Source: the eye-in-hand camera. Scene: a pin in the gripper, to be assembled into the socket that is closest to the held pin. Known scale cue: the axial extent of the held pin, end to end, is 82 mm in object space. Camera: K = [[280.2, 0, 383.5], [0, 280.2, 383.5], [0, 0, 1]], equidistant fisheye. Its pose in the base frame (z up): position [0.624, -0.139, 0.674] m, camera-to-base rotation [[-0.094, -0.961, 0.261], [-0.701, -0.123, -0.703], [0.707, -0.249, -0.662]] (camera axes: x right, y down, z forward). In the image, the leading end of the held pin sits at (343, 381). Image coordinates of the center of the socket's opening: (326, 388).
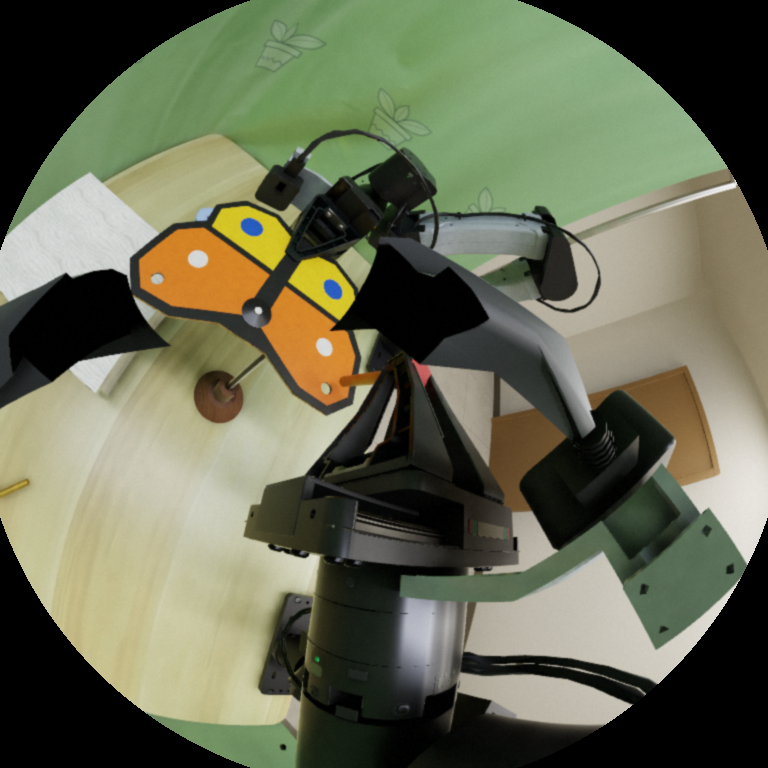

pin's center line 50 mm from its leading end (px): (382, 377)

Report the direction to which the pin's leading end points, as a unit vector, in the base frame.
[0.22, -0.15, -0.96]

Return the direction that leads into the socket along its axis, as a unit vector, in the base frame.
[0.00, 0.00, -1.00]

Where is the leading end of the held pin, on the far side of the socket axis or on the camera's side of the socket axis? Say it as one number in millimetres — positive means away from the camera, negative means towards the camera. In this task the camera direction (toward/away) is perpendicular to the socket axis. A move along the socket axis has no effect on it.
4

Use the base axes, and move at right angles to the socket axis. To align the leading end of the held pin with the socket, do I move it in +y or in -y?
+y
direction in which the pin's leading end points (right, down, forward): [-0.60, 0.05, 0.80]

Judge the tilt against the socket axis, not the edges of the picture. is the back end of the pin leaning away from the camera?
no

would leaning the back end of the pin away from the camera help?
yes
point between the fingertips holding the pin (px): (409, 367)
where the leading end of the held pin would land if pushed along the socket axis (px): (330, 386)

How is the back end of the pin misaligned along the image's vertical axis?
Tilted down

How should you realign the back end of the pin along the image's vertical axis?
Tilt it up
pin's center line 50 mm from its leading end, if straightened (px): (391, 361)
